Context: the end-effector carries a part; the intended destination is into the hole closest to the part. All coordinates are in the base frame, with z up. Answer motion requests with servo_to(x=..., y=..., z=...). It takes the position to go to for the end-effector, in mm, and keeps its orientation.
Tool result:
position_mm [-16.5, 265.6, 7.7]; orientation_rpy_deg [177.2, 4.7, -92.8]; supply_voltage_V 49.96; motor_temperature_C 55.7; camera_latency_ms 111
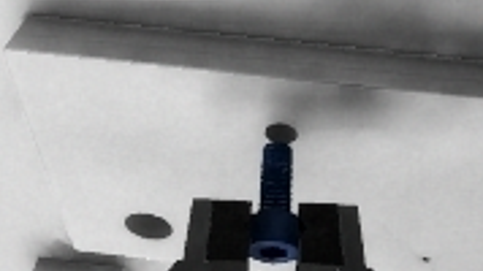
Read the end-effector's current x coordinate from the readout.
-16.5
